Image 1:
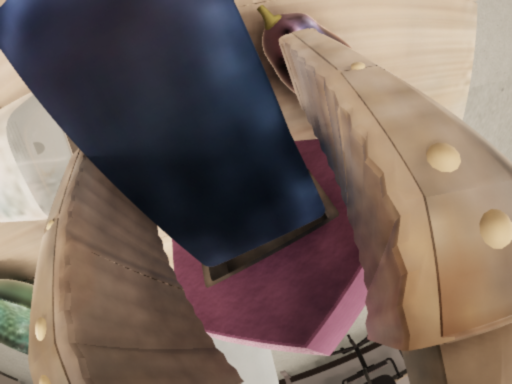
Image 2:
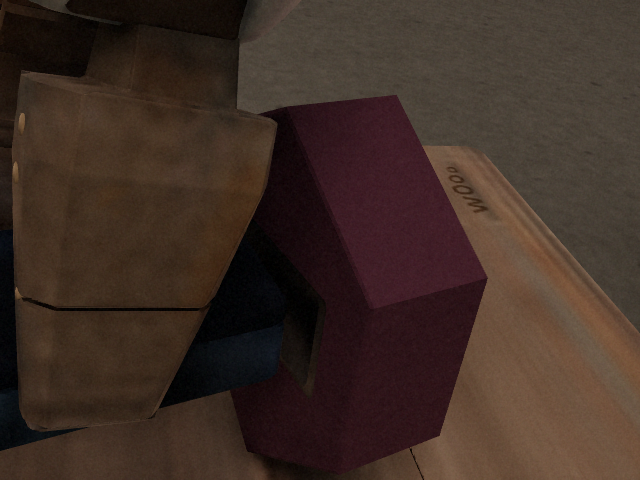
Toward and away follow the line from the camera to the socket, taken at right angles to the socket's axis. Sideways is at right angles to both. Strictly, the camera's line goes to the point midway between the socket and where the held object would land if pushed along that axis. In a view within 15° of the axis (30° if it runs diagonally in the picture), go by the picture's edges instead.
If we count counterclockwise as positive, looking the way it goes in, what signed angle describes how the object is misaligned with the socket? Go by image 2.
-2°
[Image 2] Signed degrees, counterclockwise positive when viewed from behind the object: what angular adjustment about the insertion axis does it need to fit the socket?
+2
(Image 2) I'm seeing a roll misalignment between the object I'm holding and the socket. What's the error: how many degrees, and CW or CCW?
2° CW
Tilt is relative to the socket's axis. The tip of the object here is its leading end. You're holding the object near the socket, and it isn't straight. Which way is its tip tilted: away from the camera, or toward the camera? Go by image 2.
toward
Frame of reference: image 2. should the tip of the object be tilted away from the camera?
yes
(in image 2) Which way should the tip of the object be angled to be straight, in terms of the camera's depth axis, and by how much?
Away from the camera, 4°
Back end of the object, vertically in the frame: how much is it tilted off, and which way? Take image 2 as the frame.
2°, up
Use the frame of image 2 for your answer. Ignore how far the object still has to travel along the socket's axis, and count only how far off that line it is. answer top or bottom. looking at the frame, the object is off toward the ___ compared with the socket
top
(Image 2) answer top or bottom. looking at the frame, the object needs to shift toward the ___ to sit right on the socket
bottom
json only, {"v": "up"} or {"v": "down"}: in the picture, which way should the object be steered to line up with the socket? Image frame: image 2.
{"v": "down"}
